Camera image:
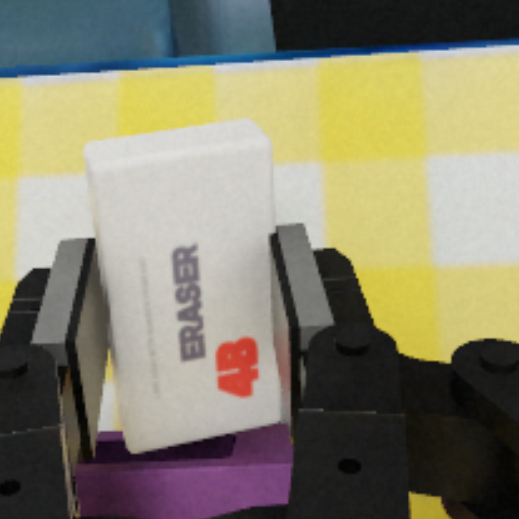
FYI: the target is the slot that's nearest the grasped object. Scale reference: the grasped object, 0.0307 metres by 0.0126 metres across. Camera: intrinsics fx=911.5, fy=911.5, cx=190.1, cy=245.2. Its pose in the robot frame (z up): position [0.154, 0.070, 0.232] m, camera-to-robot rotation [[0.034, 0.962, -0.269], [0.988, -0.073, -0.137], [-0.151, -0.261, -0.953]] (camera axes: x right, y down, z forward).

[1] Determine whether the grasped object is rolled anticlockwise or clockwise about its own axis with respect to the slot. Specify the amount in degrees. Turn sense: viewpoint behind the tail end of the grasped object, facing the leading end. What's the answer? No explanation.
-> Anticlockwise, 19 degrees

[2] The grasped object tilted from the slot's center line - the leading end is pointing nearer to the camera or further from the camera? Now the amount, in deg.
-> Further, 20 degrees

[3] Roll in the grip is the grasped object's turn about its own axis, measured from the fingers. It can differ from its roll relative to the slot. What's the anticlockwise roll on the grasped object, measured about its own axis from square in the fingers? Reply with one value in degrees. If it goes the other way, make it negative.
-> 13

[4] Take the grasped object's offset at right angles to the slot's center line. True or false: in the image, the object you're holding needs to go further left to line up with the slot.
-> True

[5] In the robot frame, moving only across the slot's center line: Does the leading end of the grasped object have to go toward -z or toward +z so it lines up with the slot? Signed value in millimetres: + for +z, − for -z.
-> -1.0

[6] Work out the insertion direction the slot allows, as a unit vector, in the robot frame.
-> [0.93, 0.00, -0.37]

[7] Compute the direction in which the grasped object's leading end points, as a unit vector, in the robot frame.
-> [0.74, -0.05, -0.67]

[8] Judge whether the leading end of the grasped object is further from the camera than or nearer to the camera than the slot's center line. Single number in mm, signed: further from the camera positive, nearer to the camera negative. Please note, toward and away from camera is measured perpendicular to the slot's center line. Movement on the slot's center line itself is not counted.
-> -2.8

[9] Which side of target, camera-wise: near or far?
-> Near.

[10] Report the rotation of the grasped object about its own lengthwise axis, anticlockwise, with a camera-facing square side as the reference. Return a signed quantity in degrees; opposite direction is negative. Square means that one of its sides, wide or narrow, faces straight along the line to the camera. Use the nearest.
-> 11
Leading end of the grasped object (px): (199, 422)
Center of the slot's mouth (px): (154, 449)
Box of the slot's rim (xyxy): [67, 434, 236, 465]
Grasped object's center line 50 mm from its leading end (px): (180, 189)
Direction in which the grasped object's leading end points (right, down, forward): [0.07, 0.89, 0.44]
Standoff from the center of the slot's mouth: 5.5 mm
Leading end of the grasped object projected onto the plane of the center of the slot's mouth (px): (202, 449)
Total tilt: 20 degrees
